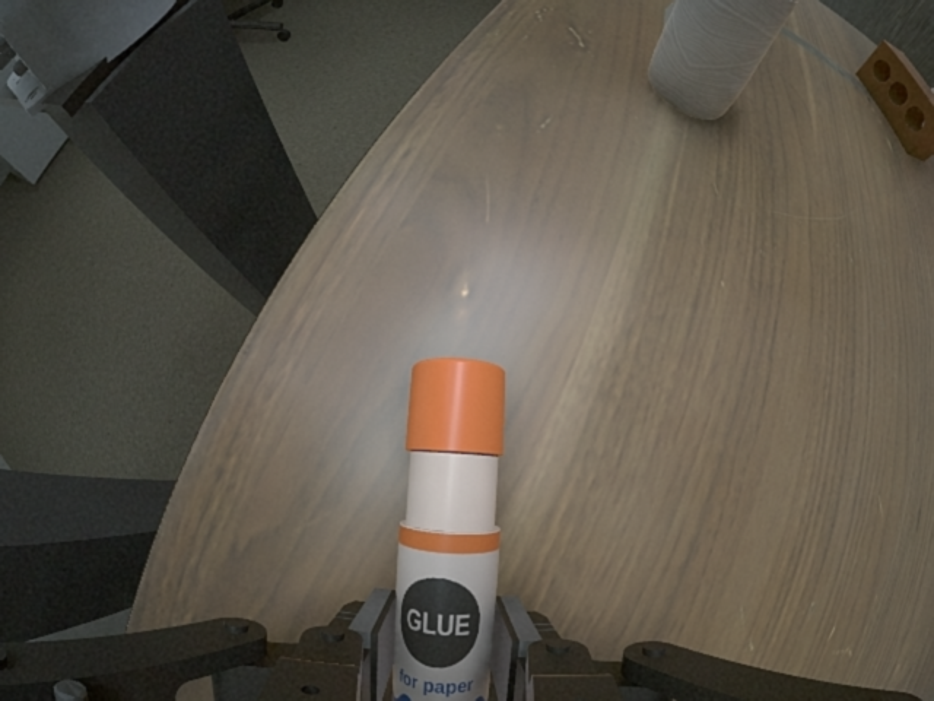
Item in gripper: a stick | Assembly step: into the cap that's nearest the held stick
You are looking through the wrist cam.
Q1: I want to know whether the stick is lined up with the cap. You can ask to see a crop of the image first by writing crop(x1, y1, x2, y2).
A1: crop(310, 361, 650, 701)
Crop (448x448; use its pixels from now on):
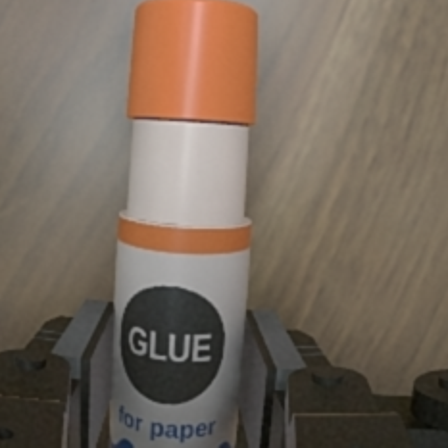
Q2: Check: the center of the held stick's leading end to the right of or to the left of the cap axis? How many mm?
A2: right, 0.1 mm
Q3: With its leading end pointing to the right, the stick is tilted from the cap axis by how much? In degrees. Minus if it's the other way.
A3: +0.4
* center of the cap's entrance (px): (190, 121)
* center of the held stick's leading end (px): (190, 124)
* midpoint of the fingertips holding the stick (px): (177, 357)
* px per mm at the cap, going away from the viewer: 0.2
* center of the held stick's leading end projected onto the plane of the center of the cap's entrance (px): (191, 121)
